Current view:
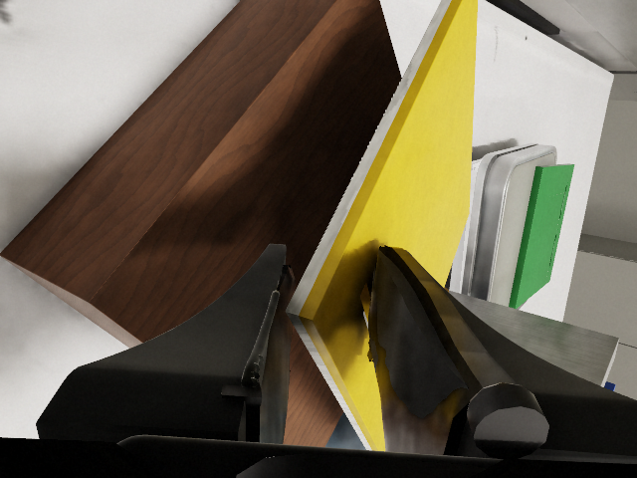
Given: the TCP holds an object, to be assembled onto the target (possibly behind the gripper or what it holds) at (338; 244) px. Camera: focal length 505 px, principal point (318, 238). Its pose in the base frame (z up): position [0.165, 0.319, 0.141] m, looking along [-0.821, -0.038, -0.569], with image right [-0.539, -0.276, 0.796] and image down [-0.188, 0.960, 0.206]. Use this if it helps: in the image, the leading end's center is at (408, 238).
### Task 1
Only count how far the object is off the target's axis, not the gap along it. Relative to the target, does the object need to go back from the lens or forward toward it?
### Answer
Forward toward the lens, 5.7 mm.

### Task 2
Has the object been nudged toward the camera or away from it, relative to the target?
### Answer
Away from it

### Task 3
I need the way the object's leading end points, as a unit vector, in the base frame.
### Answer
[0.20, 0.02, -0.98]

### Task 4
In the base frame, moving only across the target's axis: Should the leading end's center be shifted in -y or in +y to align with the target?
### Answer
+y

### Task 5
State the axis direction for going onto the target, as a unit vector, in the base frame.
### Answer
[0.00, 0.00, -1.00]

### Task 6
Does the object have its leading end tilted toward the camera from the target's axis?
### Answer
yes

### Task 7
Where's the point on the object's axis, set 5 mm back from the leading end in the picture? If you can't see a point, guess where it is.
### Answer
(423, 242)

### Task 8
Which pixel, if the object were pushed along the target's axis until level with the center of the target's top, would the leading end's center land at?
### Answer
(351, 225)
